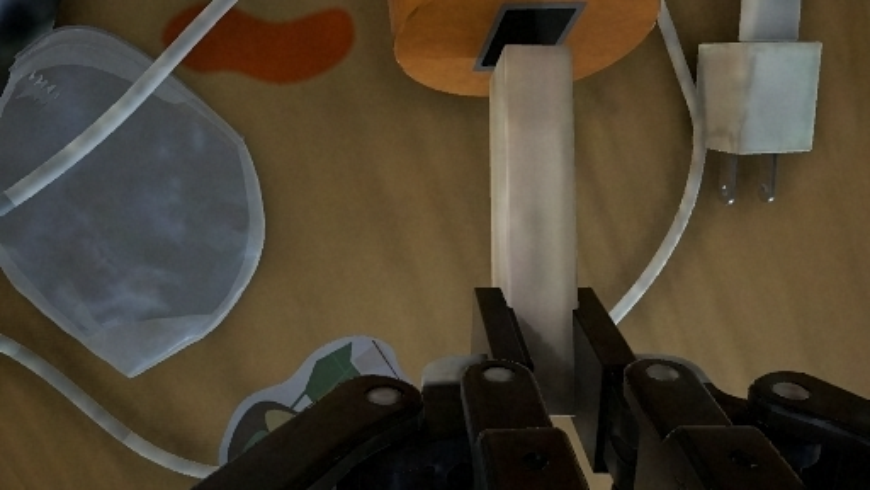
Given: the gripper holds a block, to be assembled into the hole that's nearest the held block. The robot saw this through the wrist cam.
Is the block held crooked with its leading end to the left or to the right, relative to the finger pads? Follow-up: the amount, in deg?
0 deg
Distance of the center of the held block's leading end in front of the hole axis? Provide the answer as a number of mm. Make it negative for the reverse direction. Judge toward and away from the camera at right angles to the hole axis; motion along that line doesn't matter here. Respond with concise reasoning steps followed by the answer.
Leading end at [527, 63], hole at [526, 38]
Gap along the axis ≈ 7.7 mm
Pushed straight in, it lands at [522, 31]
Its miss has a component of 7.5 px toward the viewer
Scale that way ≈ 2.14 px/mm
Offset = 7.5 / 2.14 = 3.5 mm
So: 3.5
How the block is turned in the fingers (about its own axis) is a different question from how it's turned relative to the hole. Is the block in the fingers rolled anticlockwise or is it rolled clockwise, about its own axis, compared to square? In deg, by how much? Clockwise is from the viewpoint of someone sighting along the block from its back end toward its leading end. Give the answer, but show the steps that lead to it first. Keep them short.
Across its leading end, its midline runs from [496, 62] to [559, 64]
Square in the fingers, that would run from [496, 63] to [559, 63]
So it's rolled about 1° clockwise
So: clockwise, 1 deg
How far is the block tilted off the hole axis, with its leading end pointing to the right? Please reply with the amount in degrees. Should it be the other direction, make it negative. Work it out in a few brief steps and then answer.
Leading end at [527, 63]
50 mm back along its center line: [532, 291]
If it were straight, that would be at [564, 285]
The difference has a component of 33.2 px to the left
At about 4.84 px/mm, that's 33.2 / 4.84 = 6.9 mm
Its back end leans asin(6.9 / 50) = 8° that way, so its leading end points to the right
So: 8
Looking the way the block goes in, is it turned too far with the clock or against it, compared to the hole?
Against it
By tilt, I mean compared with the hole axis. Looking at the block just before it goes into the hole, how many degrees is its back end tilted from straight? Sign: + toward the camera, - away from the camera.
-7°
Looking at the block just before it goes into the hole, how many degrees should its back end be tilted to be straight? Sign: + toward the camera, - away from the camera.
+7°
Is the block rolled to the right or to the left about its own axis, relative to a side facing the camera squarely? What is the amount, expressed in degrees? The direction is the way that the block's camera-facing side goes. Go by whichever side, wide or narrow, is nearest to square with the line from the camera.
right, 11 deg
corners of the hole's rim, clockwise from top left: [506, 9], [577, 8], [543, 64], [480, 66]
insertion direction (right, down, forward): [-0.12, -0.96, 0.24]
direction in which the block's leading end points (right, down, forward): [-0.01, -0.99, 0.11]
